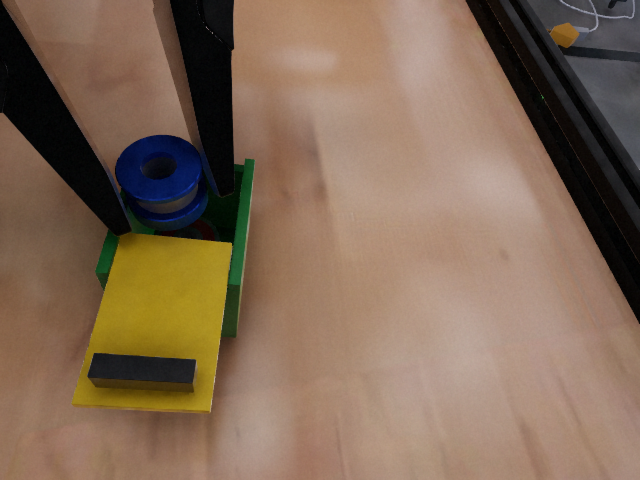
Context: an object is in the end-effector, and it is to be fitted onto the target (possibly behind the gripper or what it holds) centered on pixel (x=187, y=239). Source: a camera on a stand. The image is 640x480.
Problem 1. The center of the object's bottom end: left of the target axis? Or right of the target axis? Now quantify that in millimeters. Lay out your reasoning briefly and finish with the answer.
Bottom at (169, 199), target at (187, 239)
Gap along the axis ≈ 21.1 mm
Pushed straight on, it lands at (176, 242)
Its miss has a component of 12.0 px left
Scale that way ≈ 3.44 px/mm
Offset = 12.0 / 3.44 = 3.5 mm
Answer: Left, 3.5 mm

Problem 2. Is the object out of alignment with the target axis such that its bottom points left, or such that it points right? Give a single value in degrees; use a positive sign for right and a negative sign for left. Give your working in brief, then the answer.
Bottom at (169, 199)
10 mm back along its center line: (162, 175)
If it were straight, that would be at (166, 174)
The difference has a component of 4.1 px left
At about 4.26 px/mm, that's 4.1 / 4.26 = 1.0 mm
Its tail end leans asin(1.0 / 10) = 6° that way, so its bottom points right
Answer: 6

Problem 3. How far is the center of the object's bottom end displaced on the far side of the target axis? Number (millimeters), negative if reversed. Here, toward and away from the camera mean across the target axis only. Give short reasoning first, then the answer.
Bottom at (169, 199), target at (187, 239)
Gap along the axis ≈ 21.1 mm
Pushed straight on, it lands at (176, 242)
Its miss has a component of 1.6 px toward the camera
Scale that way ≈ 2.76 px/mm
Offset = 1.6 / 2.76 = 0.6 mm
Answer: -0.6
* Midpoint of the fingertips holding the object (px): (177, 214)
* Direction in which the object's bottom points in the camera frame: [-0.10, 0.50, 0.86]
